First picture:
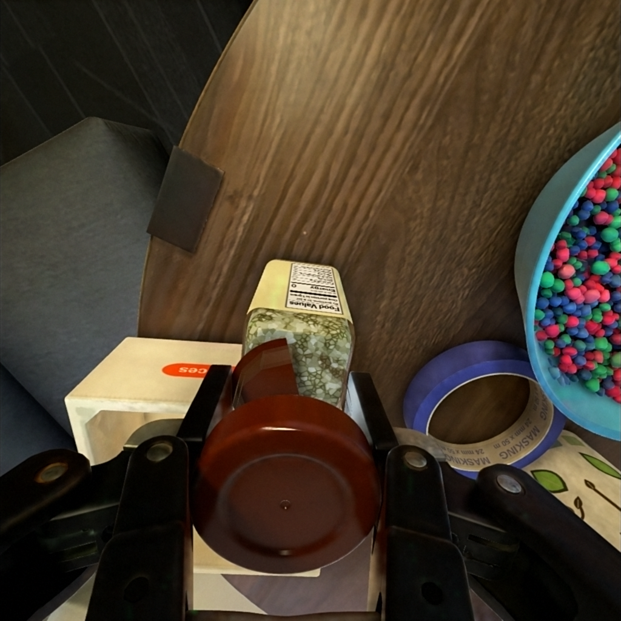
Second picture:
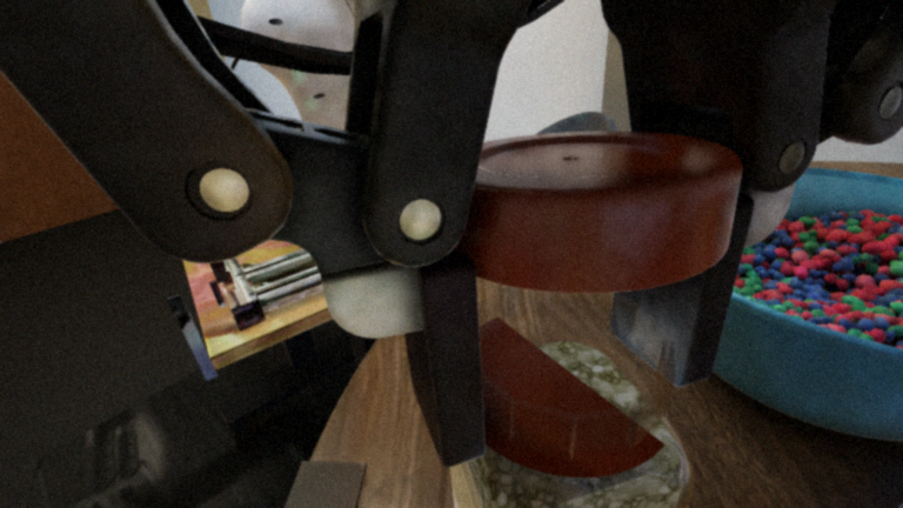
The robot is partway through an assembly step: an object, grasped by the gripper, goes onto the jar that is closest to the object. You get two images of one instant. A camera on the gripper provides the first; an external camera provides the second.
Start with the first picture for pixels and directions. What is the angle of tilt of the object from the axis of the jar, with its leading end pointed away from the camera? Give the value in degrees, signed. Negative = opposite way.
6
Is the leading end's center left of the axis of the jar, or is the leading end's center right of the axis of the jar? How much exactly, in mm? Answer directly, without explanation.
Left, 0.4 mm
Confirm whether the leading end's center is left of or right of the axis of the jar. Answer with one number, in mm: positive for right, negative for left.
-0.4
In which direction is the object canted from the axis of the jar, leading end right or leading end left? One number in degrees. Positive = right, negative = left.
-1
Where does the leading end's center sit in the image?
(286, 468)
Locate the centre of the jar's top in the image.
(291, 411)
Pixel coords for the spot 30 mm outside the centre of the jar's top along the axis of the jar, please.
(287, 495)
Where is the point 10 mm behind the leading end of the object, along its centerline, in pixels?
(285, 500)
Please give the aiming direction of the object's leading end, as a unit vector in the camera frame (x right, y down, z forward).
[-0.04, -0.31, 0.95]
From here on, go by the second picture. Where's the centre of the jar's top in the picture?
(562, 335)
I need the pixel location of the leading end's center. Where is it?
(568, 228)
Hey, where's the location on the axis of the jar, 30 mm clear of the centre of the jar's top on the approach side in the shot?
(575, 184)
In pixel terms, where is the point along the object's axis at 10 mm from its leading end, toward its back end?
(570, 167)
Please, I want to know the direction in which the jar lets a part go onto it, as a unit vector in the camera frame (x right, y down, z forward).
[0.06, 0.87, 0.49]
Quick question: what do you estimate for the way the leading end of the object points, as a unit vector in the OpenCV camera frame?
[0.08, 0.92, 0.39]
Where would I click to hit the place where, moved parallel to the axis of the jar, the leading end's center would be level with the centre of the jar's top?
(559, 335)
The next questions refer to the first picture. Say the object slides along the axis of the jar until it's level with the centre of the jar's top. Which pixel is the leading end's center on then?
(290, 410)
